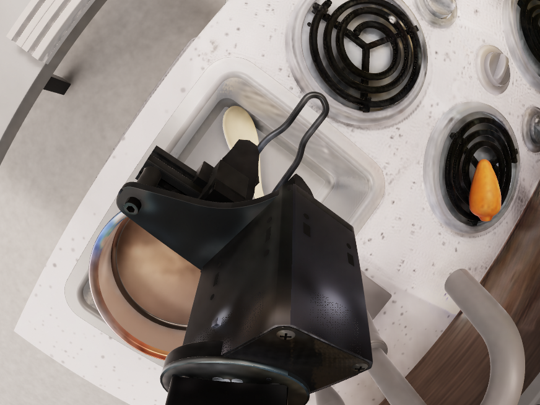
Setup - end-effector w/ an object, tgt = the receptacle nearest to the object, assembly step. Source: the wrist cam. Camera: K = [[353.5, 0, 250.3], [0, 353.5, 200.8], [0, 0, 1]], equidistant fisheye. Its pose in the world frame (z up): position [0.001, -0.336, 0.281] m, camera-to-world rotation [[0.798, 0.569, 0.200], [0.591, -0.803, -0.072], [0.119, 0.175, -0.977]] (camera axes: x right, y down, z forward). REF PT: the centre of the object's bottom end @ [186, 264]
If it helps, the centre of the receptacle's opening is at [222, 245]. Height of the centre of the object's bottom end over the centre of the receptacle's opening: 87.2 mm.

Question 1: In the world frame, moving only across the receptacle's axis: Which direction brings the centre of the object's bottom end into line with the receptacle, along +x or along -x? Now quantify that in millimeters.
29 mm +x
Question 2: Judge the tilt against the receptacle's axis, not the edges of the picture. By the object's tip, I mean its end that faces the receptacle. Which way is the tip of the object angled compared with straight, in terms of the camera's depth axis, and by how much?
Toward the camera, 5°
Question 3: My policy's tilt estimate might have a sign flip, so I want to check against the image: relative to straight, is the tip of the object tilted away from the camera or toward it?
The tip is tilted toward the camera.
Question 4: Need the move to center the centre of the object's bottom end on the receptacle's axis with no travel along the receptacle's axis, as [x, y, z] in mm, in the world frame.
[29.2, 1.1, 0.0]
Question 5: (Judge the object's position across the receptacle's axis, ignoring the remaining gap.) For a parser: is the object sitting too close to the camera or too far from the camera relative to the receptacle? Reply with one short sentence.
It is too close to the camera.
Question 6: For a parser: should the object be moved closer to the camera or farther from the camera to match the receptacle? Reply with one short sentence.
It should be moved farther from the camera.
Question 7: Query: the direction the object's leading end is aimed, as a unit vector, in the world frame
[-0.03, 0.08, -1.00]
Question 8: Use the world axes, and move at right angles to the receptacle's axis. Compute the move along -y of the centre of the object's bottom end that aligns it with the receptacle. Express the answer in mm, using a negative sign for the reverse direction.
-1
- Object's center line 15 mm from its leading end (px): [184, 276]
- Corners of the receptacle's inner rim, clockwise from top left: [230, 65], [380, 184], [219, 385], [72, 299]
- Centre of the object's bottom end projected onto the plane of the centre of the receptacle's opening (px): [192, 227]
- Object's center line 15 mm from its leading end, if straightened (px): [185, 274]
